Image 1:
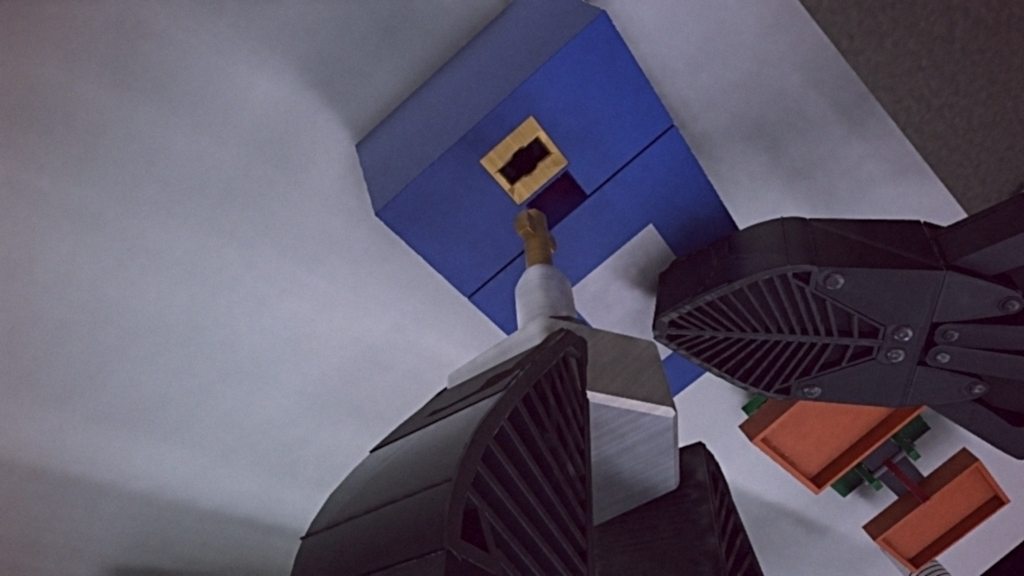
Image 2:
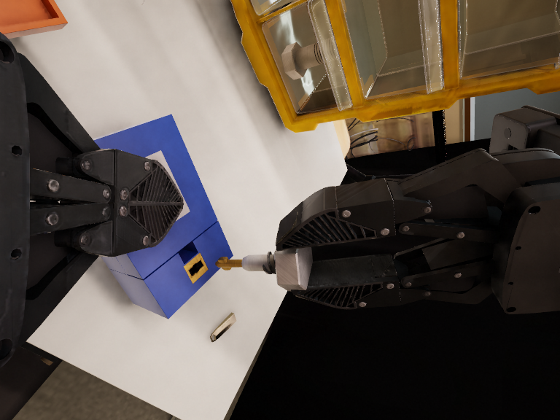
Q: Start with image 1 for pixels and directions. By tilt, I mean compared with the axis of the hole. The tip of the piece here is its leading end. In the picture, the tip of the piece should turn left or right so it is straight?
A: left
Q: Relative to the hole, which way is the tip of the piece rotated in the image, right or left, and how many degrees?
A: Right, 14 degrees
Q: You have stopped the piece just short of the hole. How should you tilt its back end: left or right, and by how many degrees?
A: Right, 14°
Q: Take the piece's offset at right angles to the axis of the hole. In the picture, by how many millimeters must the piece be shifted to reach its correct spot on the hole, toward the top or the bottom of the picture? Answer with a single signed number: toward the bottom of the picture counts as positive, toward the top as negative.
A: -5.9 mm
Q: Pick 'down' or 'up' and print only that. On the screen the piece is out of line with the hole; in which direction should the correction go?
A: up
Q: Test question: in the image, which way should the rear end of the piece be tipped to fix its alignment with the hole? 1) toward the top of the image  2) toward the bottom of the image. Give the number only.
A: 1
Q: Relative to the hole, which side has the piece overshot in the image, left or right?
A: Left
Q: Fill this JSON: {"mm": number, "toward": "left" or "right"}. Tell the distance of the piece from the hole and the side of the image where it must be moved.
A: {"mm": 3.7, "toward": "right"}
